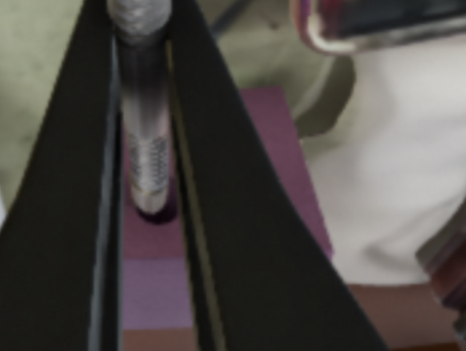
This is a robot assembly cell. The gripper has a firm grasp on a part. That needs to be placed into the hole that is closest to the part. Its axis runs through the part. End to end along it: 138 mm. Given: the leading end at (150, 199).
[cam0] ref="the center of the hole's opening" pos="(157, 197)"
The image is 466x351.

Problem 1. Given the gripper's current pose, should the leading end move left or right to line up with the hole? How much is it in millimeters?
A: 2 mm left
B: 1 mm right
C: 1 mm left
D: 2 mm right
D
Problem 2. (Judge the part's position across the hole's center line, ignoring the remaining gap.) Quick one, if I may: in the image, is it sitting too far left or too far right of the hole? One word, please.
left
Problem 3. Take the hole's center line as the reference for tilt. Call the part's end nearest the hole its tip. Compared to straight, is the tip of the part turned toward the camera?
No
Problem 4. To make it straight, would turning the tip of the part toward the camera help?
Yes
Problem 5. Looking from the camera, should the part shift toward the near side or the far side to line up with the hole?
Far side
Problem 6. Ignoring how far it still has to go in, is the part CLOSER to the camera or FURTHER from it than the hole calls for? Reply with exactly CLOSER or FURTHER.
CLOSER
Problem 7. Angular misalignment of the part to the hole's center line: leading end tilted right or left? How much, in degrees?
Left, 1 degree
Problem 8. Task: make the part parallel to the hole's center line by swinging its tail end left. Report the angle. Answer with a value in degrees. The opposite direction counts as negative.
1
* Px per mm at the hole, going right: 4.3
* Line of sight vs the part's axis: 13 degrees
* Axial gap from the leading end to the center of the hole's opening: 3 mm
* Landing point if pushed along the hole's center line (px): (150, 205)
